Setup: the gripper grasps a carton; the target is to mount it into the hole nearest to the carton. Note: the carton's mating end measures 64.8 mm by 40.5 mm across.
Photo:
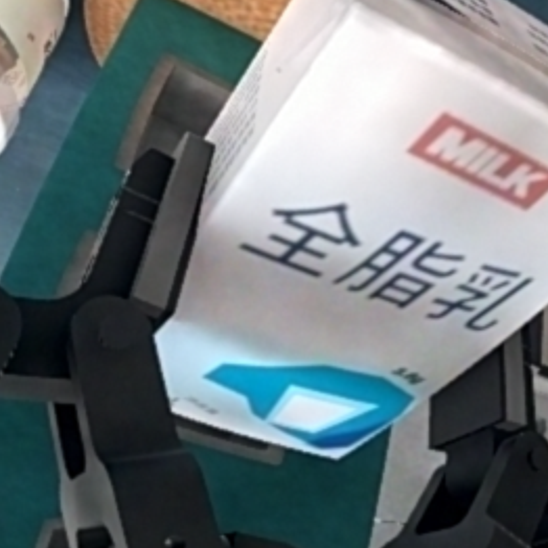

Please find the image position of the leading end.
(231, 361)
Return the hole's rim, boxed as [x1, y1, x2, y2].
[43, 242, 299, 454]
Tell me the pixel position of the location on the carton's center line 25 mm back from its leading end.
(278, 312)
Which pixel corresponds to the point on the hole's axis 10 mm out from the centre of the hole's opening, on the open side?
(191, 346)
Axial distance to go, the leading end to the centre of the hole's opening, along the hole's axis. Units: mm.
20.7 mm
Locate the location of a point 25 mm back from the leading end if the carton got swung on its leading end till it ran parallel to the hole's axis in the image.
(272, 345)
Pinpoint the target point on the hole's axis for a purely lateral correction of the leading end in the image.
(204, 340)
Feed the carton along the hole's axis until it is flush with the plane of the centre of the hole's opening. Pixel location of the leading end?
(205, 371)
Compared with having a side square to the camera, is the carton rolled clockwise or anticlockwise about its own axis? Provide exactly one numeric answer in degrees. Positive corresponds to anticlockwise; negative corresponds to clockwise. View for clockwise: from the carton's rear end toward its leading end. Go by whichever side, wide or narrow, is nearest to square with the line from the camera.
29
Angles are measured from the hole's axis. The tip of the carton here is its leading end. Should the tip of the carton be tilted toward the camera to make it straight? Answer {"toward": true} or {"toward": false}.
{"toward": false}
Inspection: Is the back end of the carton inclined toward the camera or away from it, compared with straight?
The back end is inclined 14° away from the camera.
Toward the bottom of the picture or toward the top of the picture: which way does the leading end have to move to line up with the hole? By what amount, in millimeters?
up, 7.9 mm
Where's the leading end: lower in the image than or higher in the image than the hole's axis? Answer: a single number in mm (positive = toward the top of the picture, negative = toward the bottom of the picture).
-7.9
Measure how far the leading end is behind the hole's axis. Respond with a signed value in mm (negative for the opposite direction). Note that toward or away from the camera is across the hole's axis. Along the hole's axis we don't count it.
4.2
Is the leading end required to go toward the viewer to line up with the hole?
yes
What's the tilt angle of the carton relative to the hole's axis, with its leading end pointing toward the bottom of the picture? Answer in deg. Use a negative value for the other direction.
14
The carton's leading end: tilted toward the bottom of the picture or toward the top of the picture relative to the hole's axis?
down
